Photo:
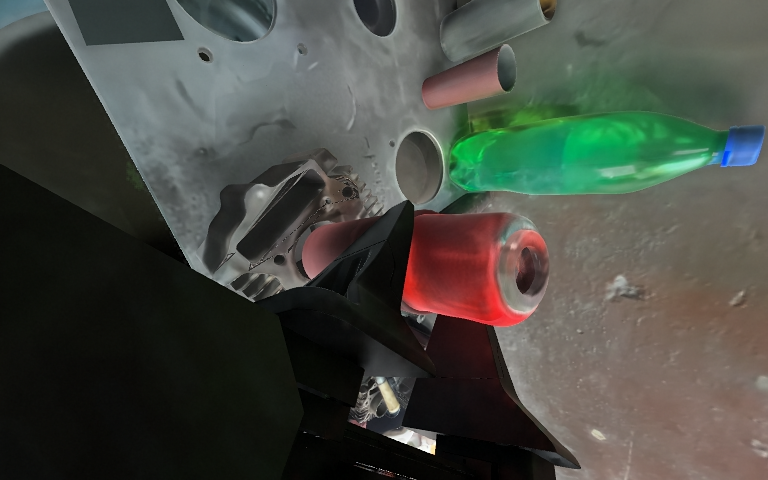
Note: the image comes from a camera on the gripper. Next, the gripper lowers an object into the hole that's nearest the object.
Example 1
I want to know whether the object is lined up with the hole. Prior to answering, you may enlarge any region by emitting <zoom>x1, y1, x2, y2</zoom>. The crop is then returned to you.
<zoom>210, 90, 600, 480</zoom>
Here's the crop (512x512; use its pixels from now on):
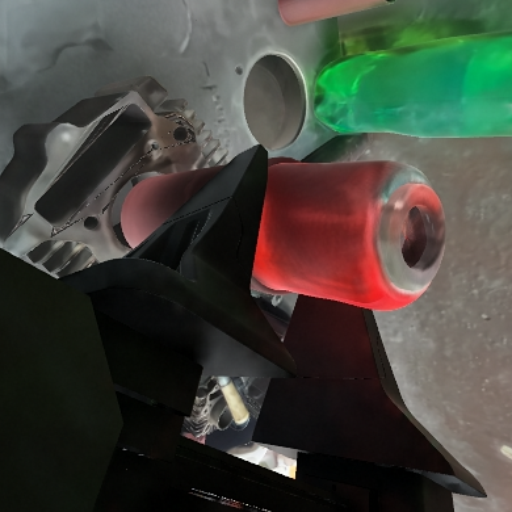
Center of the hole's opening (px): (152, 214)
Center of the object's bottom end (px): (161, 217)
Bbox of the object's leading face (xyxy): [120, 175, 197, 259]
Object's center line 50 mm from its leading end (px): (211, 220)
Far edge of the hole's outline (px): (184, 225)
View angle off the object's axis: 25.9 degrees
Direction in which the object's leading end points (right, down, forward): [-0.59, 0.02, 0.80]
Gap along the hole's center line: 9.3 mm
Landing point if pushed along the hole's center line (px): (153, 214)
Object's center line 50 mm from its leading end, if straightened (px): (218, 237)

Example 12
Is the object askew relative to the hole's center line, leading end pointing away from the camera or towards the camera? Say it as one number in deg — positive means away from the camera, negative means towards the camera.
7.6

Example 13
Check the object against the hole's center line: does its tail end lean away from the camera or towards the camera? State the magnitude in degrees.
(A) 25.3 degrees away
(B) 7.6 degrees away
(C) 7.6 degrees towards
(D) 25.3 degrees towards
C
